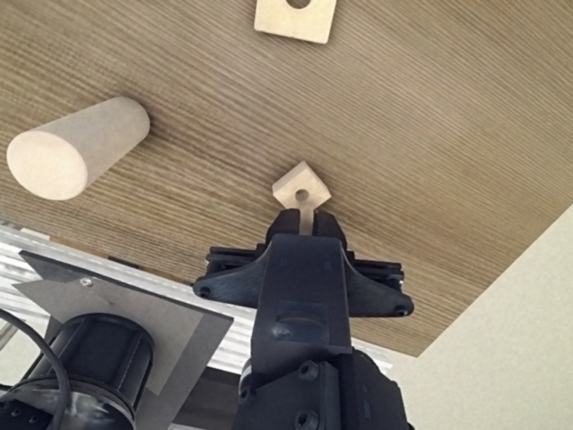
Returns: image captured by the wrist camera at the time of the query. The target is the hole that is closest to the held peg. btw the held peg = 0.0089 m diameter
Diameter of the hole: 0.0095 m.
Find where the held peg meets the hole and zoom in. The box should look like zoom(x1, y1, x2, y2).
zoom(260, 160, 360, 260)
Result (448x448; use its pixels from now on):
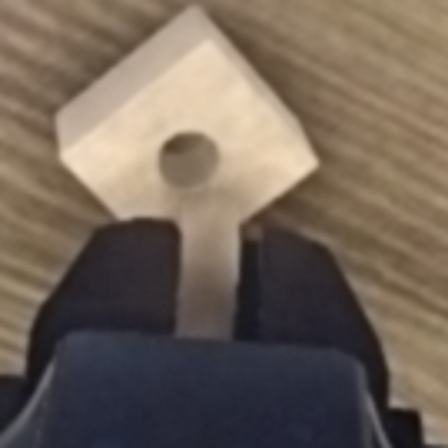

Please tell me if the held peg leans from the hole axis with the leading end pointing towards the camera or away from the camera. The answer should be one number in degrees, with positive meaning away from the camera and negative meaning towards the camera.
0

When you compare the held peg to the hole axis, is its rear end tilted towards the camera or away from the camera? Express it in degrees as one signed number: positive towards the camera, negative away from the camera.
0

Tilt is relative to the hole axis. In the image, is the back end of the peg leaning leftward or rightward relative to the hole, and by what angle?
Leftward, 11°

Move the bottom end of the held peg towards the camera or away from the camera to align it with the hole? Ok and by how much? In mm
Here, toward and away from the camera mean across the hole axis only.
Towards, 8.4 mm
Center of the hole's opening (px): (188, 162)
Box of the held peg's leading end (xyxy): [183, 185, 239, 233]
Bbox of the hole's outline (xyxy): [158, 133, 219, 190]
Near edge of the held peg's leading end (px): (203, 186)
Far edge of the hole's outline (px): (197, 188)
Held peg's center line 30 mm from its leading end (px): (204, 317)
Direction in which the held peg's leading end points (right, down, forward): [0.09, -0.52, 0.85]
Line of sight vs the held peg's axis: 30°
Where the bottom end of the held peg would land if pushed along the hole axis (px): (209, 204)
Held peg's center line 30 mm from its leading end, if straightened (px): (242, 306)
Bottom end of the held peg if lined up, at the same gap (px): (190, 166)
